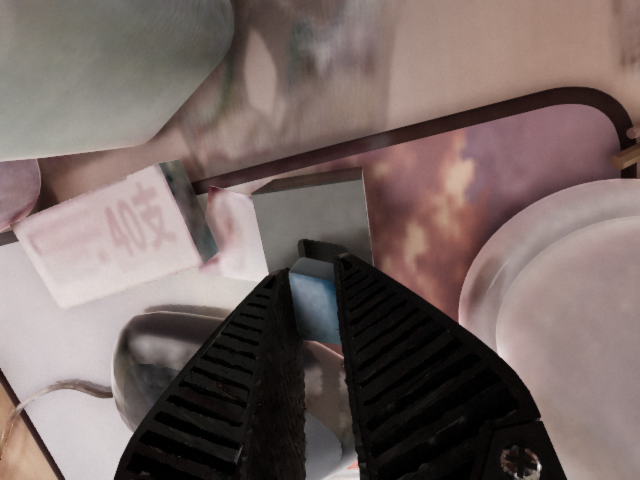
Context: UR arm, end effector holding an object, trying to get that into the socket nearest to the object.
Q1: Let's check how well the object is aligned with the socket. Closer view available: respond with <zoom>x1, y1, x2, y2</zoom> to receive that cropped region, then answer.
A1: <zoom>250, 210, 400, 360</zoom>
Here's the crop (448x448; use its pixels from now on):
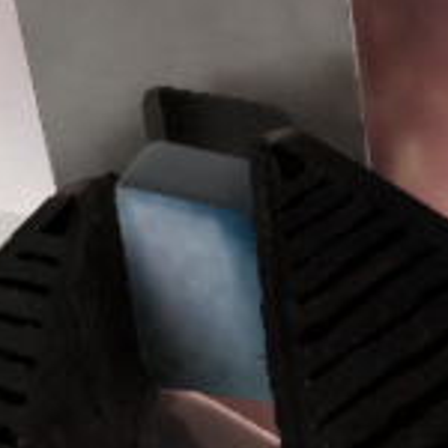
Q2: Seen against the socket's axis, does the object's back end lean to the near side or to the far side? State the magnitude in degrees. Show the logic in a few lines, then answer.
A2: Leading end at [225, 234]
10 mm back along its center line: [210, 272]
If it were straight, that would be at [214, 284]
The difference has a component of 10.1 px to the near side
At about 10.09 px/mm, that's 10.1 / 10.09 = 1.0 mm
Its back end leans asin(1.0 / 10) = 6° that way, so its leading end points to the far side
Final answer: Near side, 6°
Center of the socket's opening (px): [234, 189]
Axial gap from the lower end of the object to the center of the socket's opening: 10.9 mm
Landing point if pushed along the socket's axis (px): [234, 189]
